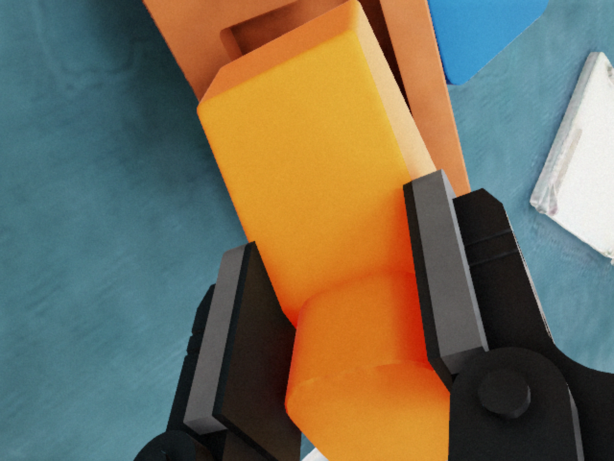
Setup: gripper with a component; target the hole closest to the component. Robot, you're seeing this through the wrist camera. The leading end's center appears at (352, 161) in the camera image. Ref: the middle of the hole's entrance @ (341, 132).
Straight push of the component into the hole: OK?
Not yet. Tilt the component's back end 4° right and 4° away from the camera, pivoting on its leading end. Turn it 8° clockwise, as seen from its back end. Move the component 2.2 mm left. Then slide it straight in.

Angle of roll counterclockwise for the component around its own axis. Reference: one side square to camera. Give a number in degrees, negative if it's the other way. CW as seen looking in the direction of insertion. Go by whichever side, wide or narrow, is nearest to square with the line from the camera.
29
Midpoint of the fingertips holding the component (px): (350, 269)
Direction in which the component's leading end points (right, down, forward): [0.11, -0.61, 0.78]
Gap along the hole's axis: 12.7 mm
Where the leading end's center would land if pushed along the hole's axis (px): (350, 131)
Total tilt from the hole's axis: 6°
